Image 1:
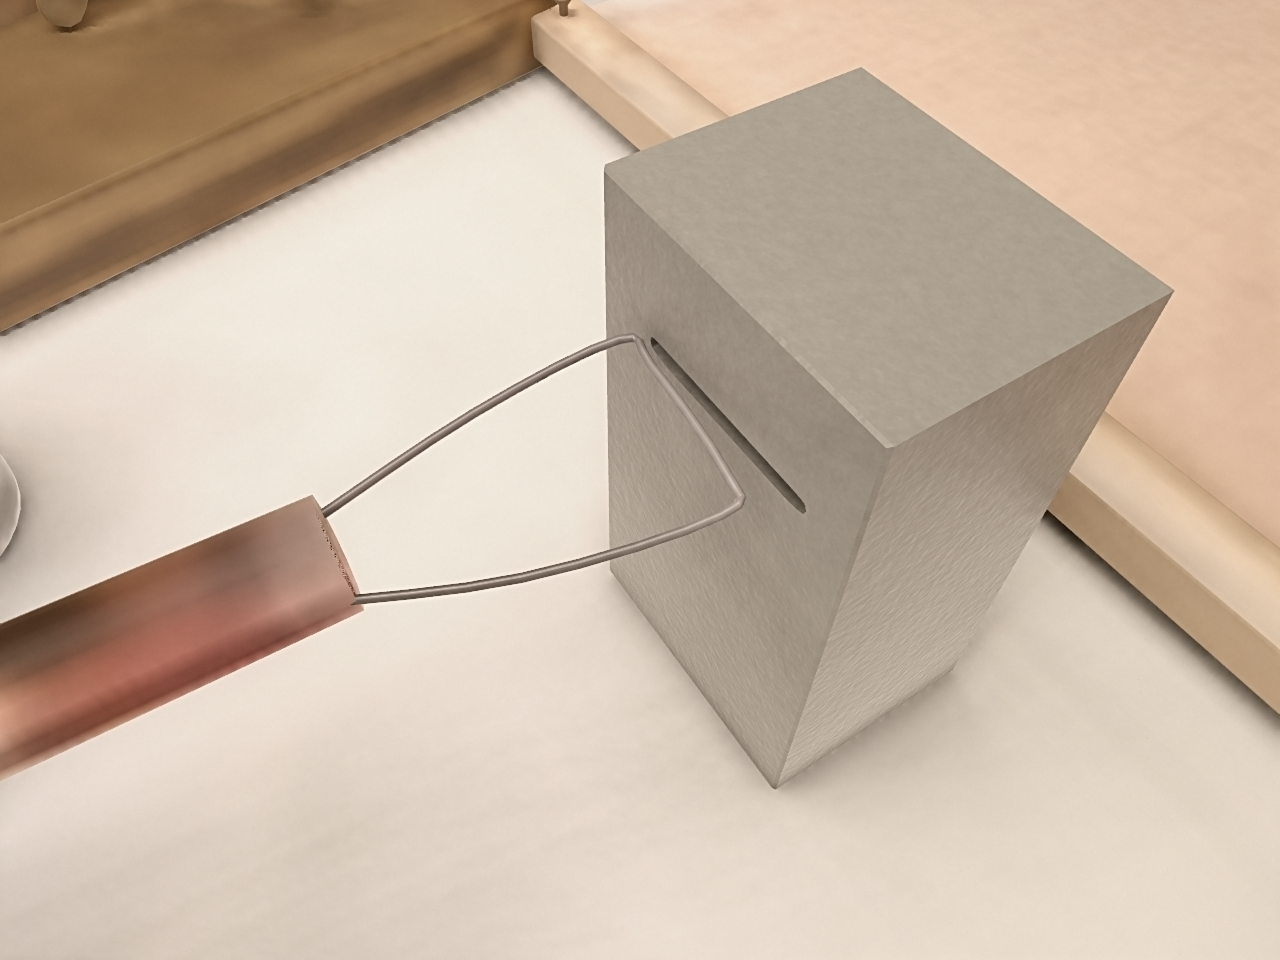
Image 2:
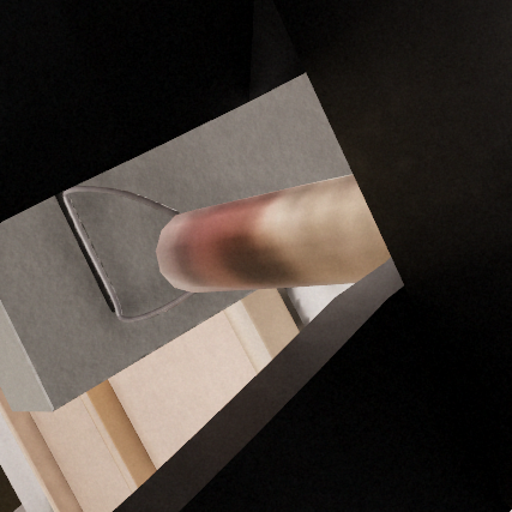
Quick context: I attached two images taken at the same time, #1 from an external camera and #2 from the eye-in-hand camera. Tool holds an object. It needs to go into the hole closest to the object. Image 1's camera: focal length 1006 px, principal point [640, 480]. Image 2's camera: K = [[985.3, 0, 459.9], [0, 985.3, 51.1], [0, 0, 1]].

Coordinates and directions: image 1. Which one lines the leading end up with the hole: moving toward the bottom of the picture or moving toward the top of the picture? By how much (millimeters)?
3.5 mm down
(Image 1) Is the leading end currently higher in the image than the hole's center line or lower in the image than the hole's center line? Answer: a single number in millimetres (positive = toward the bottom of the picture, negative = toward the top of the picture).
-3.5
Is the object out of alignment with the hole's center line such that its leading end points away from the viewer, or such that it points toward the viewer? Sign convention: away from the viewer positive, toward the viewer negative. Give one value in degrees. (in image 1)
-8
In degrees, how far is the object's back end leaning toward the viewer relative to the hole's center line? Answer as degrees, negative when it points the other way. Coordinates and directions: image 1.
-8
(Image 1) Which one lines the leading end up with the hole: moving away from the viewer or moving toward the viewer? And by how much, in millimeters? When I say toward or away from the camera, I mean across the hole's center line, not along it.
1.3 mm toward
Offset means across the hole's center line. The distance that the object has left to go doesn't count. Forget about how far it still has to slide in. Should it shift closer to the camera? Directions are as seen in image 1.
Yes
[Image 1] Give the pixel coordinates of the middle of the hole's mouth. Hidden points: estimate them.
[722, 421]
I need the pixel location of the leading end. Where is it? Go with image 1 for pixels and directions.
[692, 408]
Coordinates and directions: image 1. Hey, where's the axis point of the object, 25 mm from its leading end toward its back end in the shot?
[532, 480]
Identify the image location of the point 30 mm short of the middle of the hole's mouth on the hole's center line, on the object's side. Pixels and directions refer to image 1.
[539, 514]
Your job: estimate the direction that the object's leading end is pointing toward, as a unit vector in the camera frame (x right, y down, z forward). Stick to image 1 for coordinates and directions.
[0.89, -0.41, 0.21]
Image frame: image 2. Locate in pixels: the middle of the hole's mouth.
[85, 243]
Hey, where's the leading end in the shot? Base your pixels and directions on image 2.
[91, 257]
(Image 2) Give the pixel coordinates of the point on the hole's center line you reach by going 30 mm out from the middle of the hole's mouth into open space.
[119, 226]
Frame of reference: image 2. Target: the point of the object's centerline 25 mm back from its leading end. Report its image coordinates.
[134, 250]
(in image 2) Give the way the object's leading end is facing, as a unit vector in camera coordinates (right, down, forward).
[-0.66, 0.21, 0.72]
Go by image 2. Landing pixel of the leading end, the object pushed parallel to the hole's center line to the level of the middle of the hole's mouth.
[88, 258]
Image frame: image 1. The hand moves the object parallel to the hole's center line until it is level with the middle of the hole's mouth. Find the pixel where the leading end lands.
[708, 401]
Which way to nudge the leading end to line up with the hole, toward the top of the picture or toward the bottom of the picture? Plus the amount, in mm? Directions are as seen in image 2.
3.7 mm up
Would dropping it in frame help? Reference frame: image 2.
No
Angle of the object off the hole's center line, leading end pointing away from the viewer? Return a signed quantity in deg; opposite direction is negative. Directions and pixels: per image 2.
-5
